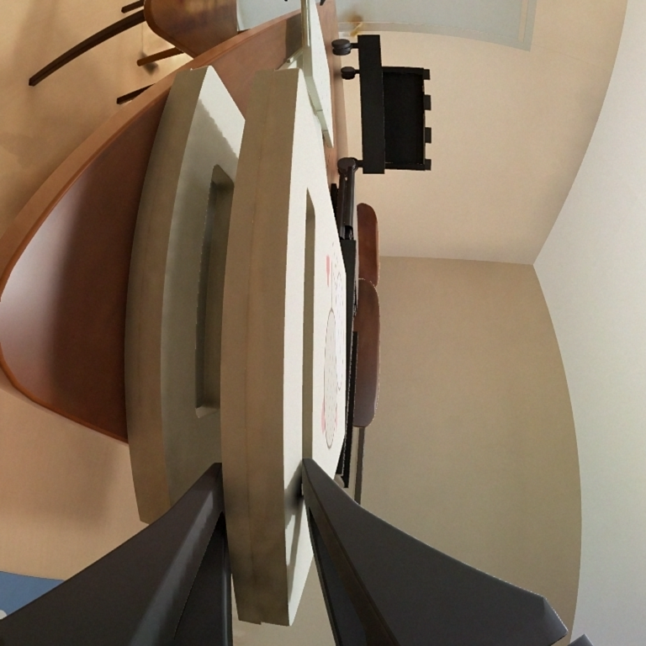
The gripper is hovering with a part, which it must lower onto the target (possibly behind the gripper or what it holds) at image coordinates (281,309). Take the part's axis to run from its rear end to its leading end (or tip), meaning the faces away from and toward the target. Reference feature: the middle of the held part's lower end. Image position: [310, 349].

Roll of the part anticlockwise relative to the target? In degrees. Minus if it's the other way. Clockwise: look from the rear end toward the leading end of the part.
-4
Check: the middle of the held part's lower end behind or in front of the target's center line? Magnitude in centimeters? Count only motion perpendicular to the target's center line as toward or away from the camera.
Hard to tell from this view: somewhere between 1.80 cm in front and 0.70 cm in front. I'd look again from closer, or from another side.
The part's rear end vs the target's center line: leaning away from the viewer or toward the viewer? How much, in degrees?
Away, 1 degree
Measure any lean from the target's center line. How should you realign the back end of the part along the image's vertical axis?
Tilt it down
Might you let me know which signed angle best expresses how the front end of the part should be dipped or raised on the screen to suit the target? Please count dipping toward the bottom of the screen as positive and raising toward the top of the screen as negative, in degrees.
-2°
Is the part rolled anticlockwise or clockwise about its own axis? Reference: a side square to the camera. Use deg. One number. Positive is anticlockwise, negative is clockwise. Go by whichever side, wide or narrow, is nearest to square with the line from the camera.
-2
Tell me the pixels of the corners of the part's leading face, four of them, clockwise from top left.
[255, 71], [331, 274], [329, 434], [238, 620]
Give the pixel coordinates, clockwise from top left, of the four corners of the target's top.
[210, 60], [316, 243], [311, 397], [175, 536]
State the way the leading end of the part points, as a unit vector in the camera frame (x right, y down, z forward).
[-0.99, 0.00, 0.12]
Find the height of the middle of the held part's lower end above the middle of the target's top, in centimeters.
2.35 cm
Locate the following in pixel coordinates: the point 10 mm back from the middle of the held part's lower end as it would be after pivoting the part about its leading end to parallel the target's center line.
[326, 350]
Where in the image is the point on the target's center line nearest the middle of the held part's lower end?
[314, 310]
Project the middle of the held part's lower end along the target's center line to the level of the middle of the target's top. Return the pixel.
[276, 347]
